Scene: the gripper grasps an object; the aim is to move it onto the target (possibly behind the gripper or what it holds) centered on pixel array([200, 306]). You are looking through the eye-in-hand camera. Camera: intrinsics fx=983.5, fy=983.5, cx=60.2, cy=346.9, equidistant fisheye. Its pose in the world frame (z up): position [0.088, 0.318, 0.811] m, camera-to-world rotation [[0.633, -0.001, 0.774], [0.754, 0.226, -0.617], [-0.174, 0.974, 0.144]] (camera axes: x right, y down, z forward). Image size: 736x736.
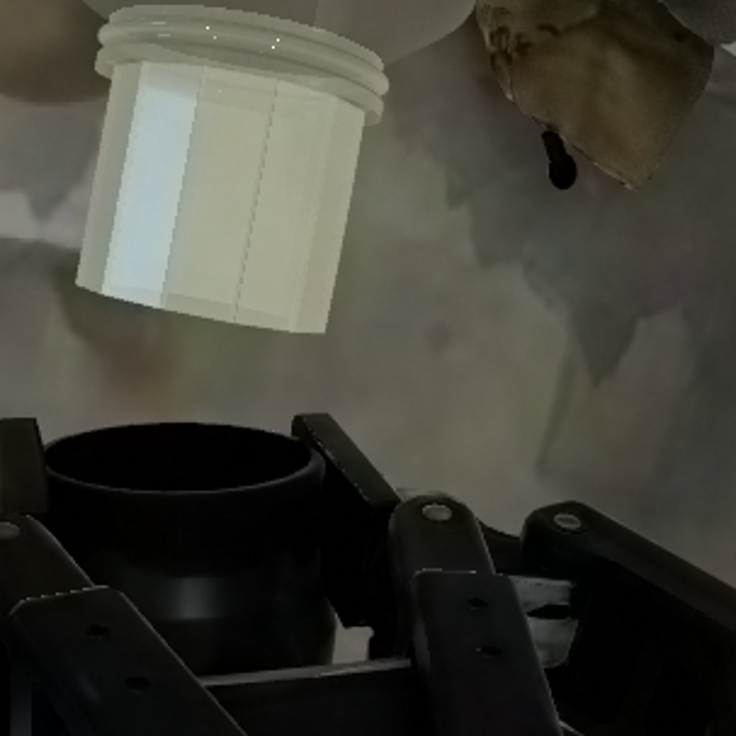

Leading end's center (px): (177, 452)
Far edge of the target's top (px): (202, 298)
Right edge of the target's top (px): (324, 331)
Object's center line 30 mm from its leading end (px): (176, 624)
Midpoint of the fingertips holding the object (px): (163, 461)
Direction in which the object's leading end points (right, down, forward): [-0.03, -0.99, -0.15]
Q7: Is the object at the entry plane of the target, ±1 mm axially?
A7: No
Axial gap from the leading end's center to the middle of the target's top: 23.0 mm
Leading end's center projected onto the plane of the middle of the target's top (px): (205, 310)
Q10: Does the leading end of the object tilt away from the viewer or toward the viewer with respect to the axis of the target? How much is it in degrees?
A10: Toward, 2°
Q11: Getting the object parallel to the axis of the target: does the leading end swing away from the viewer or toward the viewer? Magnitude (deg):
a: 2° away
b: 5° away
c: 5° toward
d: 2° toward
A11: a
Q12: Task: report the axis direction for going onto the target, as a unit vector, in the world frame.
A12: [0.00, 0.00, -1.00]
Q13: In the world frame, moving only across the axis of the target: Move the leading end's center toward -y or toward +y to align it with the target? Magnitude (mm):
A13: -y, 4.2 mm
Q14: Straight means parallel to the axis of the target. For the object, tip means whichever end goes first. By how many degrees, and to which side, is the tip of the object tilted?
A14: 11° to the left
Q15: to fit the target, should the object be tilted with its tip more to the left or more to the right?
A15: right
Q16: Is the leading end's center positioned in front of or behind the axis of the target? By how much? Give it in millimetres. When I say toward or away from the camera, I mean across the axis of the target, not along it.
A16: Unclear from this view: somewhere between 25.0 mm in front and 3.0 mm in front. I'd look again from closer, or from another side.
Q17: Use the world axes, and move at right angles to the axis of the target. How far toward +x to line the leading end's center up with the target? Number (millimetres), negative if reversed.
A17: 5.4
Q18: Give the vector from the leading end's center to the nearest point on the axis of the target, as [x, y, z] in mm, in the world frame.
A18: [5.4, -4.2, 0.0]
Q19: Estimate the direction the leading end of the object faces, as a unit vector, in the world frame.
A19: [-0.13, -0.15, -0.98]
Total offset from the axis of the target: 6.8 mm
